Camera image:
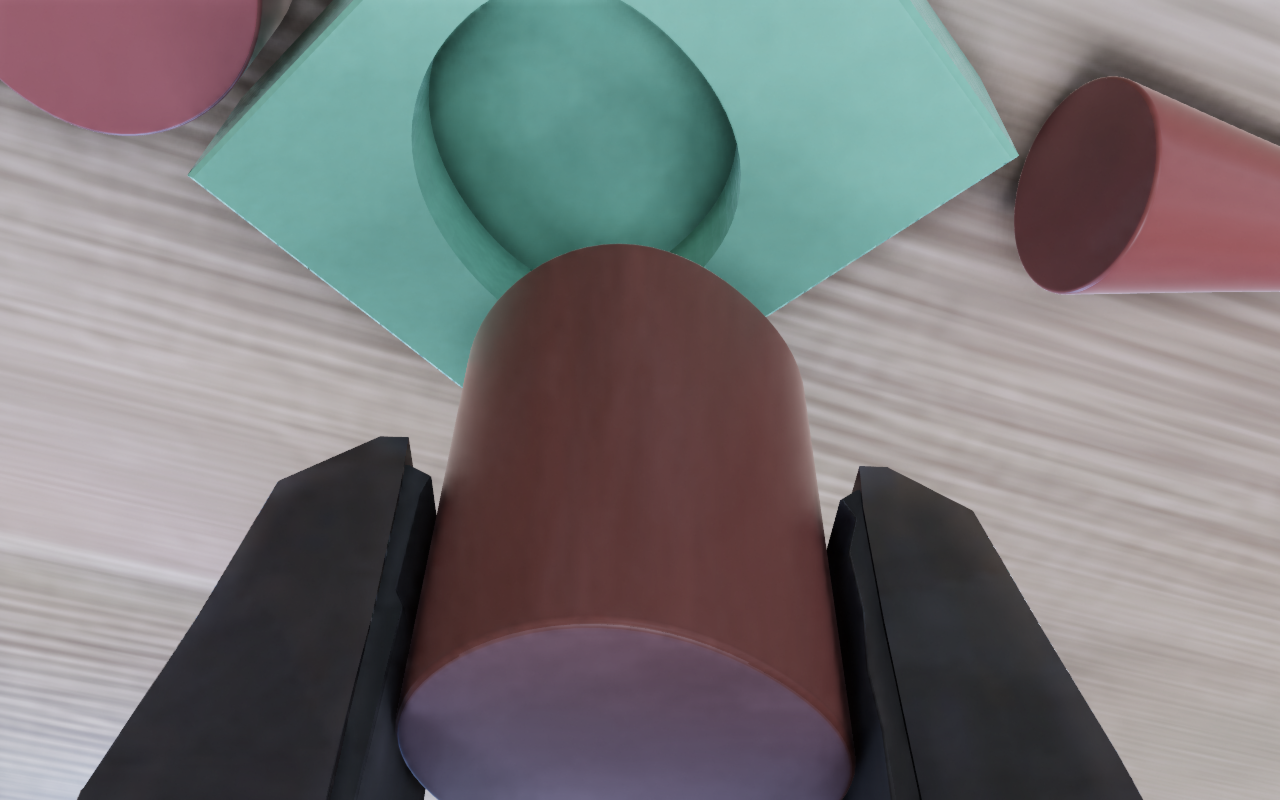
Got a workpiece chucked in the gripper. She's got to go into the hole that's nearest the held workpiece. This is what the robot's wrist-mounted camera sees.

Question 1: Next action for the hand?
Tilt the workpiece's tail end 4° closer to the camera, pivoting on its leading end. Move the workpiece 8.6 mm left and 12.9 mm closer to the camera. Then push it straight in.
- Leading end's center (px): [631, 398]
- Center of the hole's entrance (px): [571, 177]
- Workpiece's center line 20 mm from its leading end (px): [622, 558]
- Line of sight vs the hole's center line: 30°
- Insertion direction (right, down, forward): [0.03, -0.67, 0.74]
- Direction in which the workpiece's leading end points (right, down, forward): [0.04, -0.71, 0.70]
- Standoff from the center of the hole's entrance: 20.6 mm
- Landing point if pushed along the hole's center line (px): [638, 282]
